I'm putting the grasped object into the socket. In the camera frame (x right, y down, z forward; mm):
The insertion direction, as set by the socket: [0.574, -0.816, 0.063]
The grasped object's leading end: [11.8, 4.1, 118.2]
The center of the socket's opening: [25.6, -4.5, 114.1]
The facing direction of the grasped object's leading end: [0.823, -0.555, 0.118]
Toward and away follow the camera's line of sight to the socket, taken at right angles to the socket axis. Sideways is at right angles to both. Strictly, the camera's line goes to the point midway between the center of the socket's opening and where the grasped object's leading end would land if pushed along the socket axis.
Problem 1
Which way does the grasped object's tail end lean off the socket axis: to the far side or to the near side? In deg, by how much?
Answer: 6° to the near side
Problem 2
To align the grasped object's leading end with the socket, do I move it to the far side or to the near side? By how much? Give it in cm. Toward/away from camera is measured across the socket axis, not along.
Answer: 0.42 cm to the near side
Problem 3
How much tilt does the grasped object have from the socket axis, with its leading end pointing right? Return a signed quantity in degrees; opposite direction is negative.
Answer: 20
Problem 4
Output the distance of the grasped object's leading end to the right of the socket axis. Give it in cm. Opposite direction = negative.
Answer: -0.69
